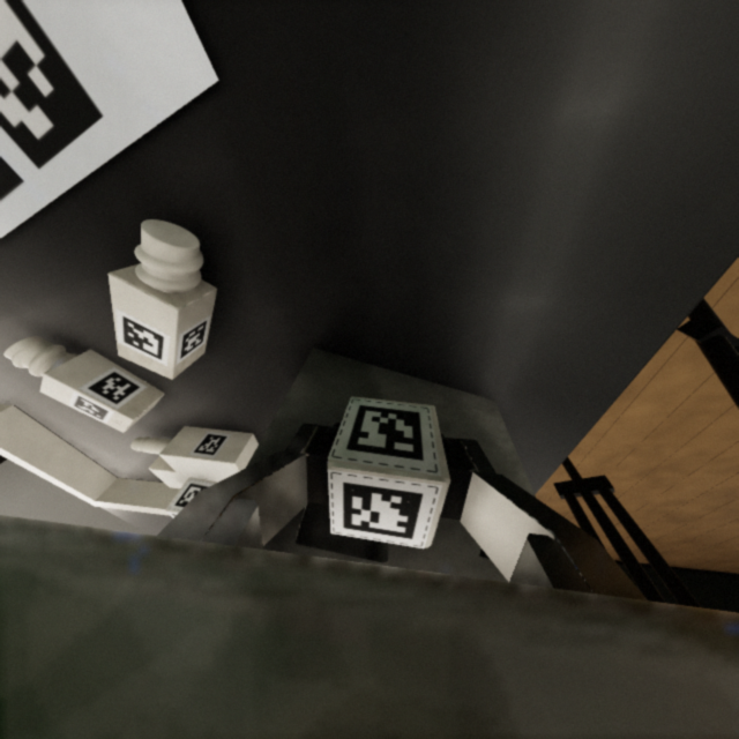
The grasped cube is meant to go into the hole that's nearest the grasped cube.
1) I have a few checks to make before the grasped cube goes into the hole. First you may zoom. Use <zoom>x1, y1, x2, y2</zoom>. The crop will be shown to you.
<zoom>250, 380, 490, 620</zoom>
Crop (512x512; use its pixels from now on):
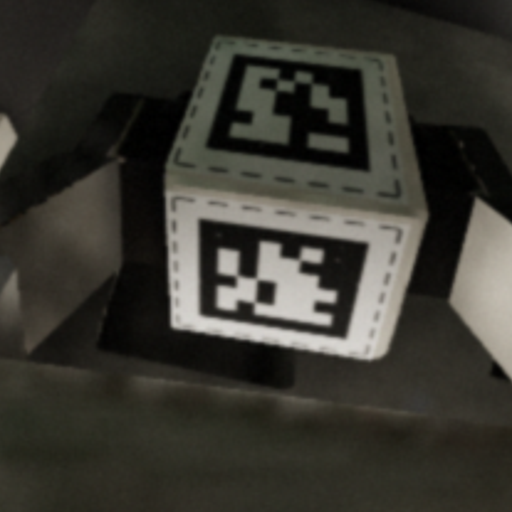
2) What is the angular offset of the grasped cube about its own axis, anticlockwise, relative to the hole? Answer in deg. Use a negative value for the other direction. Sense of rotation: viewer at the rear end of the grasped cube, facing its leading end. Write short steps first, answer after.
Across its leading end, its midline runs from (193, 231) to (376, 258)
Matched to the hole, that would run from (192, 235) to (375, 255)
So it's rolled about 2° clockwise
Answer: -2
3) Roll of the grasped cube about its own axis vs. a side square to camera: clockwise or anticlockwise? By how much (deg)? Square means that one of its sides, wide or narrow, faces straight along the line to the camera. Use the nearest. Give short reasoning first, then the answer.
Across its leading end, its midline runs from (193, 231) to (376, 258)
Square to the camera, that would run from (193, 229) to (376, 261)
So it's rolled about 2° anticlockwise
Answer: 2° anticlockwise
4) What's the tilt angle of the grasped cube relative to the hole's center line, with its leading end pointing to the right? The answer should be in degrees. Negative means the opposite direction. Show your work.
Leading end at (283, 245)
20 mm back along its center line: (293, 155)
If it were straight, that would be at (326, 186)
The difference has a component of 28.2 px to the left
At about 6.81 px/mm, that's 28.2 / 6.81 = 4.1 mm
Its rear end leans asin(4.1 / 20) = 12° that way, so its leading end points to the right
Answer: 12
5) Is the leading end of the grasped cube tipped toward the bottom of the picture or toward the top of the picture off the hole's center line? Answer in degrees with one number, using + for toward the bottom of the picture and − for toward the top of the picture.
13
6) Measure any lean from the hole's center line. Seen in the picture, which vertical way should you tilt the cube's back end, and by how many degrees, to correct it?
Down, 13°
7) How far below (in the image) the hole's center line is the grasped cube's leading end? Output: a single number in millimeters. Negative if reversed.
1.1
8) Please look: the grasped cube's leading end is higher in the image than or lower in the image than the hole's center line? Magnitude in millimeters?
1.1 mm lower
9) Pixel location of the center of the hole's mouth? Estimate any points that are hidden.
(213, 259)
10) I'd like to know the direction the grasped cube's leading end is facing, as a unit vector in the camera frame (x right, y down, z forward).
[-0.05, 0.89, 0.45]
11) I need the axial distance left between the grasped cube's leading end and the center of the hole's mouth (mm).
11.6
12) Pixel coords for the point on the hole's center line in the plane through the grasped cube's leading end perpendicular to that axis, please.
(228, 231)
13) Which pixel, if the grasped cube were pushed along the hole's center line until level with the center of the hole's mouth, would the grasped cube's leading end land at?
(263, 271)
